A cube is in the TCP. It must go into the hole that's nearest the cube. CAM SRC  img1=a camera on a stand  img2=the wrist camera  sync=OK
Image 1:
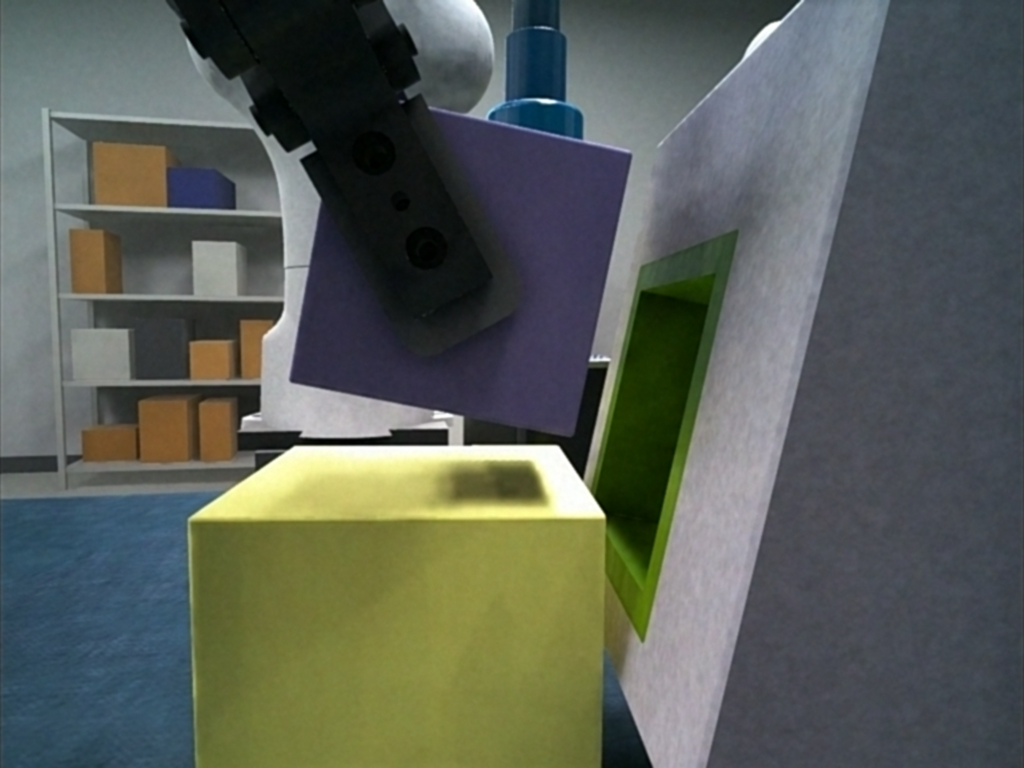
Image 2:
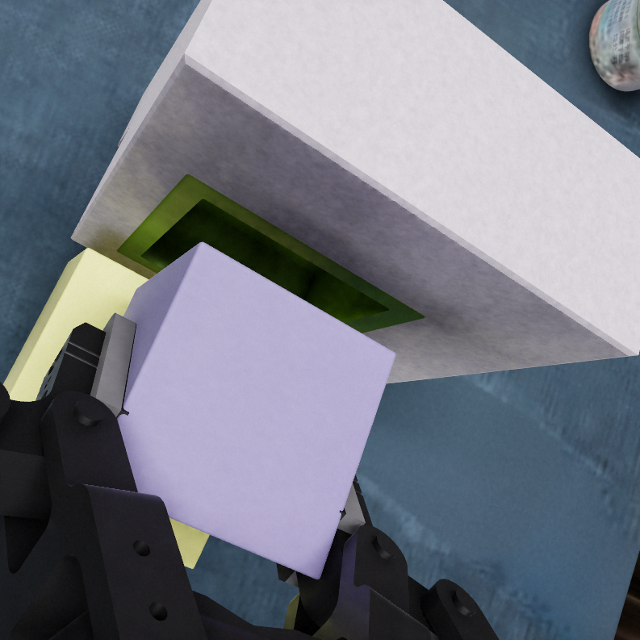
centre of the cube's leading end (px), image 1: (582, 301)
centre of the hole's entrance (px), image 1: (641, 415)
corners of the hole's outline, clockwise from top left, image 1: (640, 290), (716, 272), (643, 592), (591, 510)
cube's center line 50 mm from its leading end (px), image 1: (342, 252)
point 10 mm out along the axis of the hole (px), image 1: (594, 405)
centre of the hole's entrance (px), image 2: (254, 280)
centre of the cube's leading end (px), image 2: (255, 317)
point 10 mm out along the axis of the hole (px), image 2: (240, 312)
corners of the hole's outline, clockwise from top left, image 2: (140, 256), (202, 198), (390, 309), (289, 337)
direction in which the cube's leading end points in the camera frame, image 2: [0.37, -0.88, 0.30]
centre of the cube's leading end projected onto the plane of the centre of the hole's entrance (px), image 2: (279, 258)
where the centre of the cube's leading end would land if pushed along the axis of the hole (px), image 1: (660, 318)
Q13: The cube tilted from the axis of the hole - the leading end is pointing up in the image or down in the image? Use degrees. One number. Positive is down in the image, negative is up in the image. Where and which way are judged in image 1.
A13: -0.6
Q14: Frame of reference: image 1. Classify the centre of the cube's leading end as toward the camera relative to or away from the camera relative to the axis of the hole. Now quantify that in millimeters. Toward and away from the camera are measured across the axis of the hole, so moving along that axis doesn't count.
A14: away, 2.6 mm
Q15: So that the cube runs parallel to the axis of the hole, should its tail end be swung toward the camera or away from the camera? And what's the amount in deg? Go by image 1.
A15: toward, 0.2°
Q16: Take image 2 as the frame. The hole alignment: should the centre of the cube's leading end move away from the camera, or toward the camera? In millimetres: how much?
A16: away, 20.2 mm
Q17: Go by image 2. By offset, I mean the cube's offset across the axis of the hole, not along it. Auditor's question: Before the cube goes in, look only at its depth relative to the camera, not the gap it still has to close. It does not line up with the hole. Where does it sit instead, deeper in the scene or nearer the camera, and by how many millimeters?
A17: Nearer the camera, 20.2 mm
